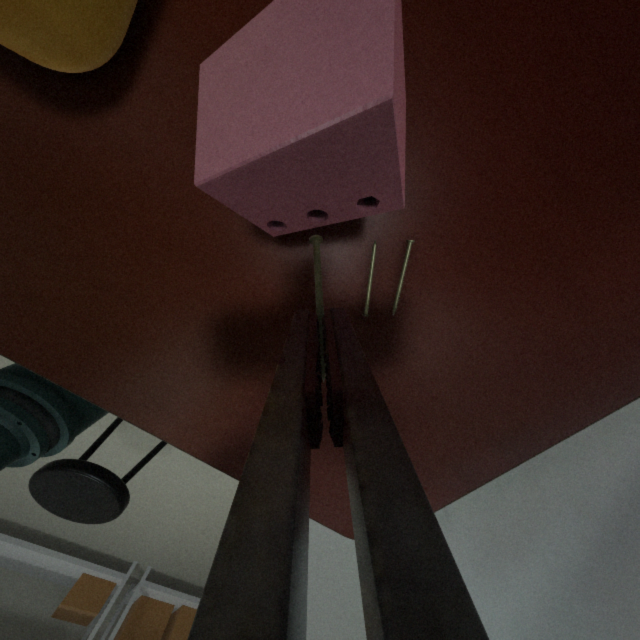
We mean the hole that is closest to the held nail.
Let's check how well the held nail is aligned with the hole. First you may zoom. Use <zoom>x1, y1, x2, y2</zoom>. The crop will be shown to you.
<zoom>260, 170, 410, 320</zoom>
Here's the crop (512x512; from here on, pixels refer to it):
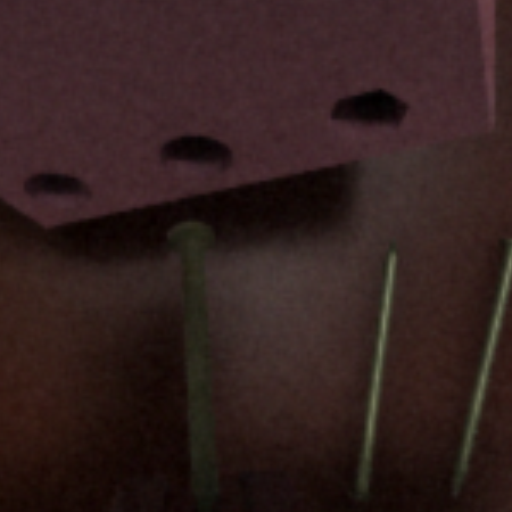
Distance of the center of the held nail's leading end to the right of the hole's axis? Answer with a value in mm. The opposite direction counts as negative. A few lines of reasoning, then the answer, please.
Leading end at [191, 235], hole at [195, 158]
Gap along the axis ≈ 12.3 mm
Pushed straight in, it lands at [194, 140]
Its miss has a component of 2.1 px to the left
Scale that way ≈ 7.65 px/mm
Offset = 2.1 / 7.65 = 0.3 mm
=> -0.3
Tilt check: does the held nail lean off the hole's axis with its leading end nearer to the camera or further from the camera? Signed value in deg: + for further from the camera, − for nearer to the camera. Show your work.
If it were straight, the held nail would be seen about 66° from end-on
It's seen about 56° from end-on
Its back end leans 66 - 56 = 10° nearer to the camera, so its leading end points further from the camera
=> 10
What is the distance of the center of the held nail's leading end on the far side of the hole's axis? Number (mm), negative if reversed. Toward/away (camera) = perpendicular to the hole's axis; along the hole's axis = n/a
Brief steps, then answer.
Leading end at [191, 235], hole at [195, 158]
Gap along the axis ≈ 12.3 mm
Pushed straight in, it lands at [194, 140]
Its miss has a component of 17.3 px nearer to the camera
Scale that way ≈ 4.33 px/mm
Offset = 17.3 / 4.33 = 4.0 mm
=> -4.0
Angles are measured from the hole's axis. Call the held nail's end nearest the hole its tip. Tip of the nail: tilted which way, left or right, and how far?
4° to the left
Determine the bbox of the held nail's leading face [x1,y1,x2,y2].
[168, 220, 214, 249]
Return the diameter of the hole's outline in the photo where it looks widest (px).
76
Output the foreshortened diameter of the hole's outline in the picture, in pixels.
42
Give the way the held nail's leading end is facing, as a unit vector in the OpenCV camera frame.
[-0.05, -0.98, 0.20]
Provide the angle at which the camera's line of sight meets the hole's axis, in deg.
61
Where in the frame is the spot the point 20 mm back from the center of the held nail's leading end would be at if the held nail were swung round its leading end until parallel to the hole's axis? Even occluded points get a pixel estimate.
[187, 391]
